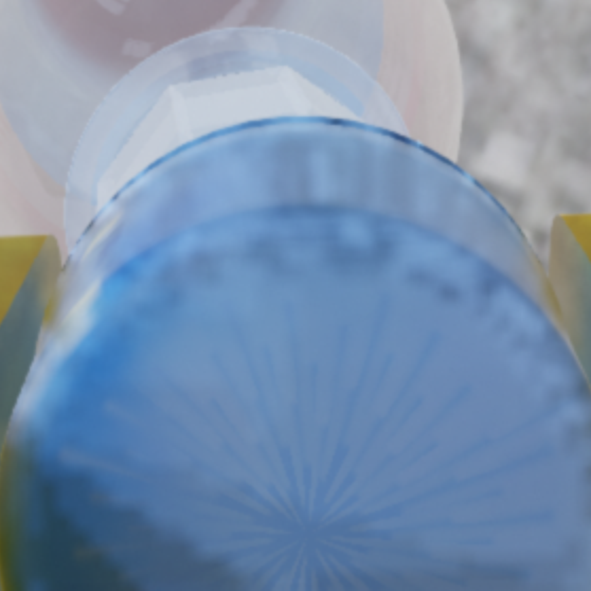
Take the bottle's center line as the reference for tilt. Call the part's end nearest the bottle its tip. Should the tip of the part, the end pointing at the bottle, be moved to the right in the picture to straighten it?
No

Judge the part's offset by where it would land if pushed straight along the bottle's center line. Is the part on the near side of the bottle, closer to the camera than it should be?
Yes

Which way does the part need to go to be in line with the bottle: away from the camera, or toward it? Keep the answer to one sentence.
It needs to go away from the camera.

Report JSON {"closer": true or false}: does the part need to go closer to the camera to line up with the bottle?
{"closer": false}

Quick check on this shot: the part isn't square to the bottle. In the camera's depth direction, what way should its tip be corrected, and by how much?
Toward the camera, 3°

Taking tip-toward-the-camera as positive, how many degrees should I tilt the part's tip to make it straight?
3 degrees

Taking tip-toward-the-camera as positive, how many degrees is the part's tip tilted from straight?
-3 degrees
